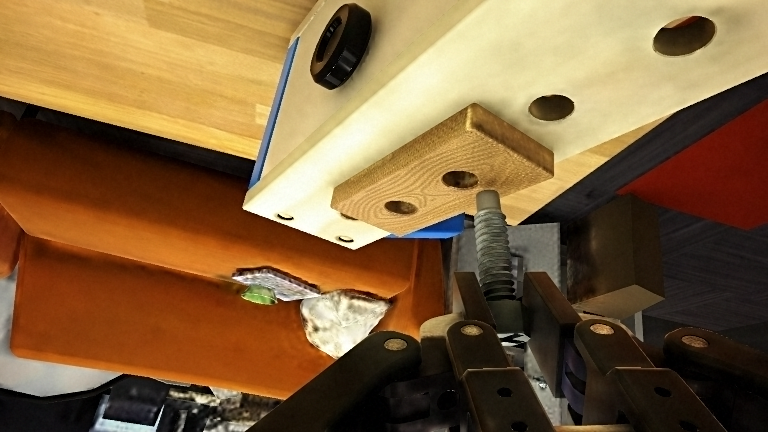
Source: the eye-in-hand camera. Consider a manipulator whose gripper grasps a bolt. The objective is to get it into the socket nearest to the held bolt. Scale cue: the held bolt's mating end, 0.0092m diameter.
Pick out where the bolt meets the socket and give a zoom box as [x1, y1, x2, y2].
[430, 130, 600, 300]
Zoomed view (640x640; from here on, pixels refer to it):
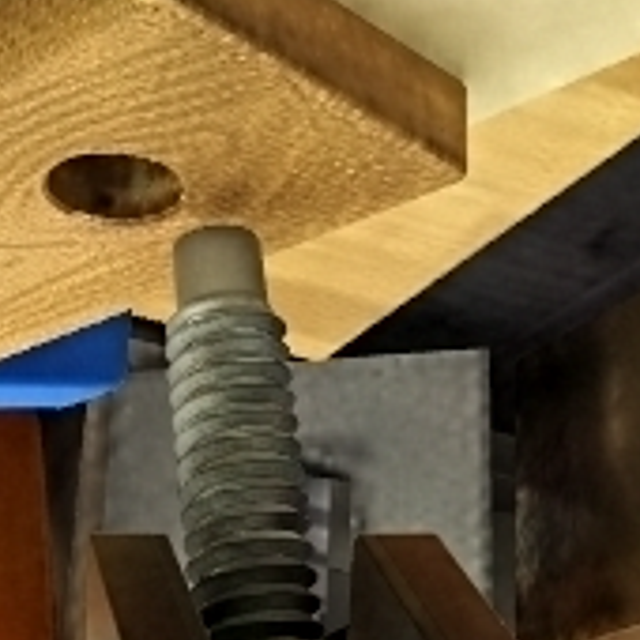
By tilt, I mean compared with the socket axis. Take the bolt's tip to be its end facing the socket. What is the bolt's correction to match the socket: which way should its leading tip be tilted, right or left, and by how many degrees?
Right, 8 degrees
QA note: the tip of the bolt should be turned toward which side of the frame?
Right
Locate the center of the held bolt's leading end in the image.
[215, 243]
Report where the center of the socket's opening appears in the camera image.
[114, 190]
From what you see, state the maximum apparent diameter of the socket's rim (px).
137
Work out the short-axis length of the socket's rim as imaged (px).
67
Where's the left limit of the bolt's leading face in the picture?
[170, 246]
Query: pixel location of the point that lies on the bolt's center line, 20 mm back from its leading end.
[236, 435]
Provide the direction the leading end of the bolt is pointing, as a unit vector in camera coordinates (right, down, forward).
[0.00, -0.89, 0.46]
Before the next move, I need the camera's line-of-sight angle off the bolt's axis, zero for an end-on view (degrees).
61
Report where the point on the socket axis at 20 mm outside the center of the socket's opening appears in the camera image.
[97, 378]
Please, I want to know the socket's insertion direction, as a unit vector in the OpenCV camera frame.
[0.14, -0.90, 0.41]
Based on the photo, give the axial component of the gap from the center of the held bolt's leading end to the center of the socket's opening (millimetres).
4.4
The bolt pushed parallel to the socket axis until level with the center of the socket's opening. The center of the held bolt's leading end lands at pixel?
[218, 203]
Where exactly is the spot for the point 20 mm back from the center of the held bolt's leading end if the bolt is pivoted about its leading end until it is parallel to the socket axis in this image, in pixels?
[203, 436]
